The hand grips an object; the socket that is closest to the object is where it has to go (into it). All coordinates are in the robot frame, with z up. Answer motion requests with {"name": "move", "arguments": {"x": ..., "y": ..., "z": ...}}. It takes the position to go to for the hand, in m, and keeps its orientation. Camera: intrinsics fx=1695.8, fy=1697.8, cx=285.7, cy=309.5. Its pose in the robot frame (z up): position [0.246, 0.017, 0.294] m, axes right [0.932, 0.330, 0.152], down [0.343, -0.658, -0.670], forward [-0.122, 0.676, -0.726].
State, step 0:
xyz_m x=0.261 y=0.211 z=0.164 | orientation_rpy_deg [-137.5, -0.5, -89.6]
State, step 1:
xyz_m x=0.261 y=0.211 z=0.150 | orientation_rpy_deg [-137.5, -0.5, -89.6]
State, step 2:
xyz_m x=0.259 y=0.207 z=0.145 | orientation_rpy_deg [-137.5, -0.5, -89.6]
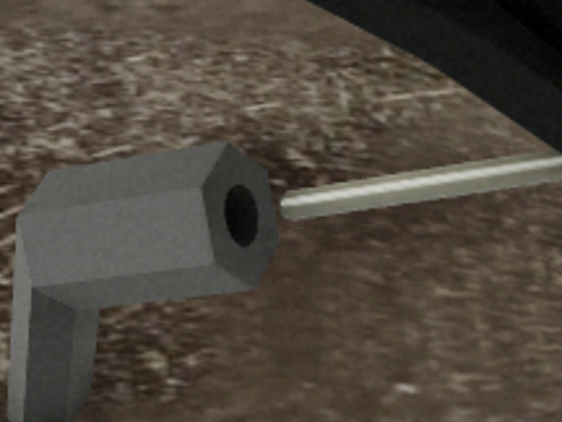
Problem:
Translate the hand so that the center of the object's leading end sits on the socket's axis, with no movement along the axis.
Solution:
{"name": "move", "arguments": {"x": 0.257, "y": 0.202, "z": 0.147}}
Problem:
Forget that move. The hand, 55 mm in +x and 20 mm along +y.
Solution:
{"name": "move", "arguments": {"x": 0.314, "y": 0.227, "z": 0.145}}
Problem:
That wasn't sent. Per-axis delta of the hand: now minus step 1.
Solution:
x=-0.002 y=-0.004 z=-0.005
